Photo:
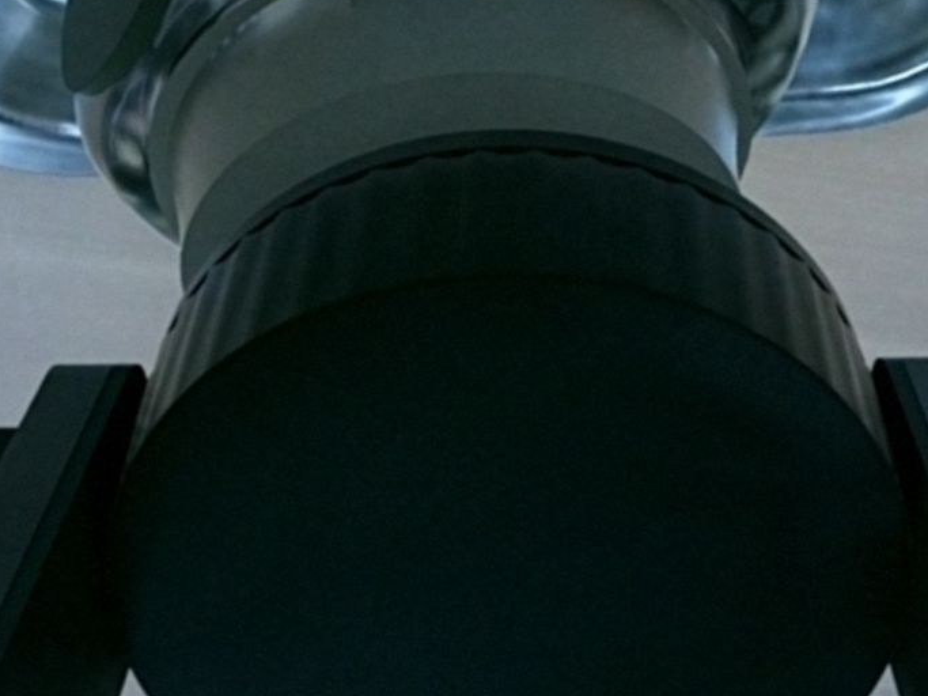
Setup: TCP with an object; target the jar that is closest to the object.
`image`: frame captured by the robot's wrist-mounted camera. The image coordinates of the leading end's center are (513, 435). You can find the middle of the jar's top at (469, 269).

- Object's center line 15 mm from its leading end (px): (510, 561)
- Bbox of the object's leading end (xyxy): [154, 129, 867, 679]
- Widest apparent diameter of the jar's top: 567 px
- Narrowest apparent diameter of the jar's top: 347 px
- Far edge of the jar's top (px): (485, 419)
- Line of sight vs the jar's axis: 53.1 deg
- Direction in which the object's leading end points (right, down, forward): [-0.03, -0.48, 0.88]
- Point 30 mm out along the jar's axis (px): (495, 555)
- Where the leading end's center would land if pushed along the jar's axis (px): (495, 267)

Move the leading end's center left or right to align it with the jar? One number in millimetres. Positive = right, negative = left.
-2.6

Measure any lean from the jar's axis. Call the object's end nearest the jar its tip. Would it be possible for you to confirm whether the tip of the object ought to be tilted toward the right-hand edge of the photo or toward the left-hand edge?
It ought to be tilted toward the left-hand edge.

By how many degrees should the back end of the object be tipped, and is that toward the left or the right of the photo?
5.1°, toward the right.

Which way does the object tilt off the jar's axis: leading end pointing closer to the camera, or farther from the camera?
Farther

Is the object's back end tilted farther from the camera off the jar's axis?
No
